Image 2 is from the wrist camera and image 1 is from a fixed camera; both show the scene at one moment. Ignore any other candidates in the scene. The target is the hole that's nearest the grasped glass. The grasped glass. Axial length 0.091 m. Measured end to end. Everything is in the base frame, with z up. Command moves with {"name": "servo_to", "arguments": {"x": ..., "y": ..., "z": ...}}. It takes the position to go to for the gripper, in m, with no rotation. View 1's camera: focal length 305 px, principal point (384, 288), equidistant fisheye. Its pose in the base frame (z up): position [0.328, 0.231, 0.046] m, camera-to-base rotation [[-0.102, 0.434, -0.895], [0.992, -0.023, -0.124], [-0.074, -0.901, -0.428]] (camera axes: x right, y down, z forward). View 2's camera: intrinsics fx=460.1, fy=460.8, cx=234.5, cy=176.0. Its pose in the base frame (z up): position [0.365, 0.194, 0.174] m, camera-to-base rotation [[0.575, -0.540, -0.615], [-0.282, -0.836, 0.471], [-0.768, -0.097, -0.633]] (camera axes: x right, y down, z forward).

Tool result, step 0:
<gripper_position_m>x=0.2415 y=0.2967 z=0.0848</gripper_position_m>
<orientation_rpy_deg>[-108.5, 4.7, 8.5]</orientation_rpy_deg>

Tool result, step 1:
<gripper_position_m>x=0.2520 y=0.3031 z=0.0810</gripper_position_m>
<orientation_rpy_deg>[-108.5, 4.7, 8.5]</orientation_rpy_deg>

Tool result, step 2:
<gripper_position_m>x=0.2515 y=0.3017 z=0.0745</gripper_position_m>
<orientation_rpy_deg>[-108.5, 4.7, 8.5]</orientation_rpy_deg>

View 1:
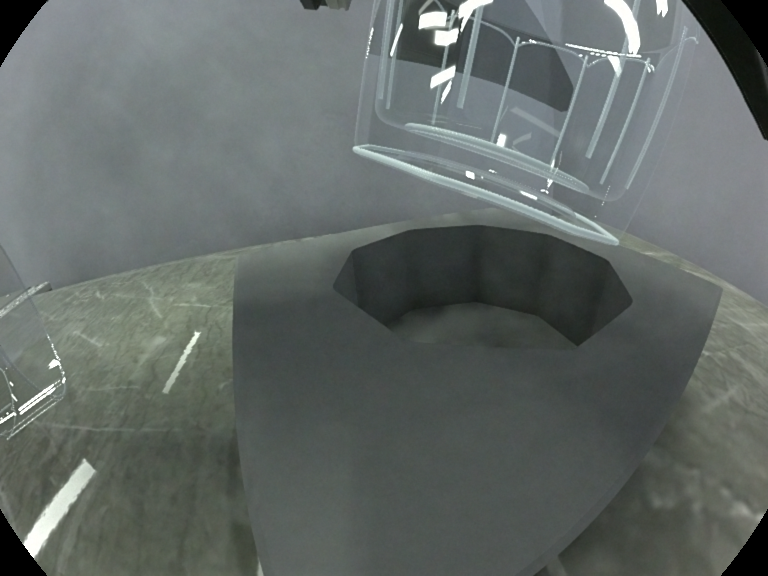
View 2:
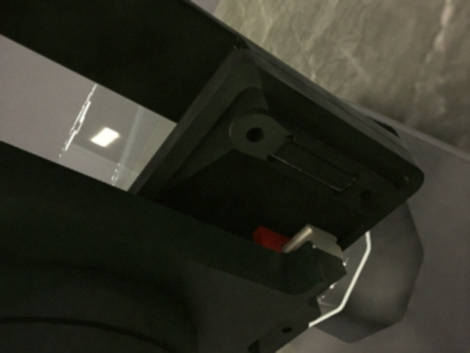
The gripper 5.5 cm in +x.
{"name": "servo_to", "arguments": {"x": 0.3065, "y": 0.3017, "z": 0.0745}}
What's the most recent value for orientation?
[-108.5, 4.7, 8.5]
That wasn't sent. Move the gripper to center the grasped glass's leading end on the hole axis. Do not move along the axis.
{"name": "servo_to", "arguments": {"x": 0.2520, "y": 0.3012, "z": 0.0745}}
